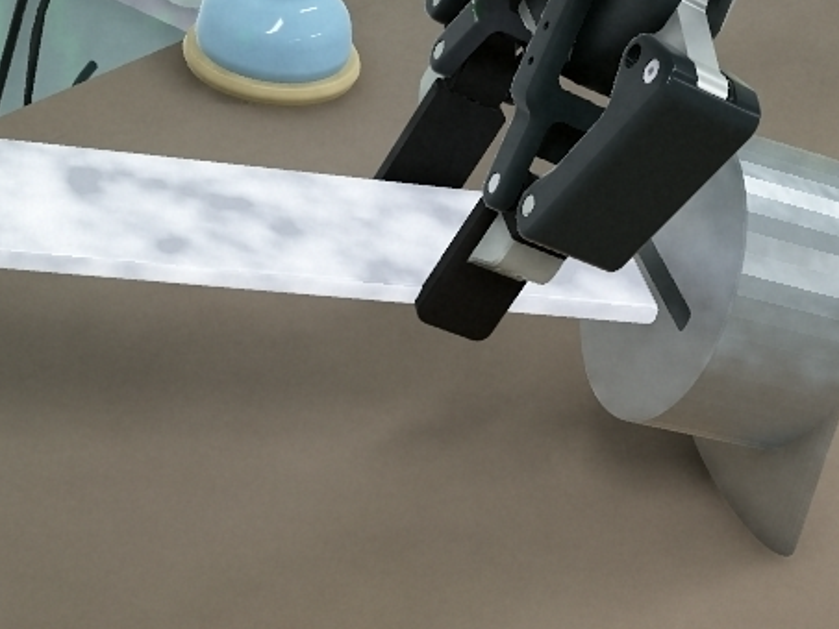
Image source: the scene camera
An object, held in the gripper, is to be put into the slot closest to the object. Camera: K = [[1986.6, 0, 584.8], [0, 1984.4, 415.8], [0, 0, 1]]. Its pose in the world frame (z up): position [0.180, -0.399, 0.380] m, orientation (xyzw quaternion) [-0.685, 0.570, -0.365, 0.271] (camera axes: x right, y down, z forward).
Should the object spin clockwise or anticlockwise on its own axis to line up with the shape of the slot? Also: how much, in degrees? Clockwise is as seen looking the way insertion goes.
0°
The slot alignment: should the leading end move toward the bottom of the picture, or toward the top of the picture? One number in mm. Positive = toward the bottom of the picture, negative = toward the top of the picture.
-0.2
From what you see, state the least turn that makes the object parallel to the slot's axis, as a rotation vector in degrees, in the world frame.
[9, 3, 1]
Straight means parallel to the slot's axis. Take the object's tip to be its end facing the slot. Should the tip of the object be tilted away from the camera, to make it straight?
Yes
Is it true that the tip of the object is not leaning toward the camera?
No
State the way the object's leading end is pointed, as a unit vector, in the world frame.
[0.35, -0.93, -0.09]
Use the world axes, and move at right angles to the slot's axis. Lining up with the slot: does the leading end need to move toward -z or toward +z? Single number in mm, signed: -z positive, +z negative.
-0.1
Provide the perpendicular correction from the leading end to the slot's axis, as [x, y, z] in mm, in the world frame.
[0.1, 0.0, 0.1]
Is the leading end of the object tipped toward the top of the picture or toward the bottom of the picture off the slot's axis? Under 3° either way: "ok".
up
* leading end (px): (630, 263)
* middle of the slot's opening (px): (656, 269)
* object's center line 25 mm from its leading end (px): (546, 254)
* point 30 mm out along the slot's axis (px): (562, 245)
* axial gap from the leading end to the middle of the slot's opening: 8.5 mm
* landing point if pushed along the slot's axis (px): (656, 269)
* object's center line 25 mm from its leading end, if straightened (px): (551, 242)
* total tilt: 9°
